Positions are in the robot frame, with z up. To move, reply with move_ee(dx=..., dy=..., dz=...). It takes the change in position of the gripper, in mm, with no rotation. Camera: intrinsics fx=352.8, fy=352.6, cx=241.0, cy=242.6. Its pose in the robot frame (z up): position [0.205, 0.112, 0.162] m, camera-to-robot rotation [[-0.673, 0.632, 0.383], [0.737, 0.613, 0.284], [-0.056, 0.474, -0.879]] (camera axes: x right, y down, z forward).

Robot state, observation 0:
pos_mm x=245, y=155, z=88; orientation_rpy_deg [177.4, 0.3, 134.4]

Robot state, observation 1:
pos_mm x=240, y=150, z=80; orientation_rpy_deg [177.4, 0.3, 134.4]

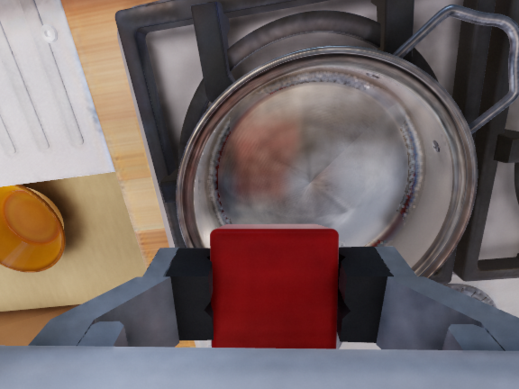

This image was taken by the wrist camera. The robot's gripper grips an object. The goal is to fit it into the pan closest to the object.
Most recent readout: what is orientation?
[177.4, 0.3, 134.4]
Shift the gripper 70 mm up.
move_ee(dx=0, dy=0, dz=70)
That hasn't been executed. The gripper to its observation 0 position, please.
move_ee(dx=5, dy=5, dz=8)
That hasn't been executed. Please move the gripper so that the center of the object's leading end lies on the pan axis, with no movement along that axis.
move_ee(dx=-20, dy=4, dz=0)
